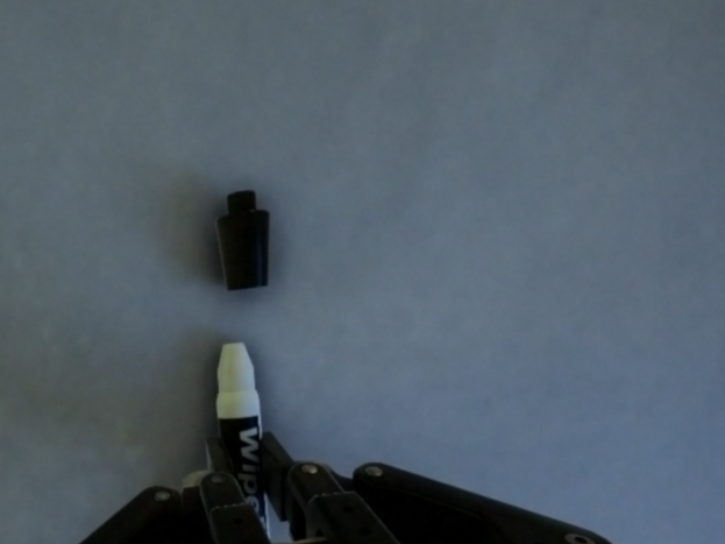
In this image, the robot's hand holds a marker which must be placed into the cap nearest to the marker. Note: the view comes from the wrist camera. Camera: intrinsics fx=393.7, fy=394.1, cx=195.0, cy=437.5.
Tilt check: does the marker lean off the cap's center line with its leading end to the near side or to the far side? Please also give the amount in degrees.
far side, 12.2 degrees
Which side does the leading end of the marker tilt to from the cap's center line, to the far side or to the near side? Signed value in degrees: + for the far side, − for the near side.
12.2
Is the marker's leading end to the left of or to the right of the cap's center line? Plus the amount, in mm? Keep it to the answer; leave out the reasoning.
left, 7 mm
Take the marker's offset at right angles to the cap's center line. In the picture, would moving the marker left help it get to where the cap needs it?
No
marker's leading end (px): (233, 344)
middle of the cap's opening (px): (247, 287)
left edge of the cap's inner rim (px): (227, 290)
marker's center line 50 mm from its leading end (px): (242, 467)
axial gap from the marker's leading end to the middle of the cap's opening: 20 mm
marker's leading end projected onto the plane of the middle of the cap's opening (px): (228, 289)
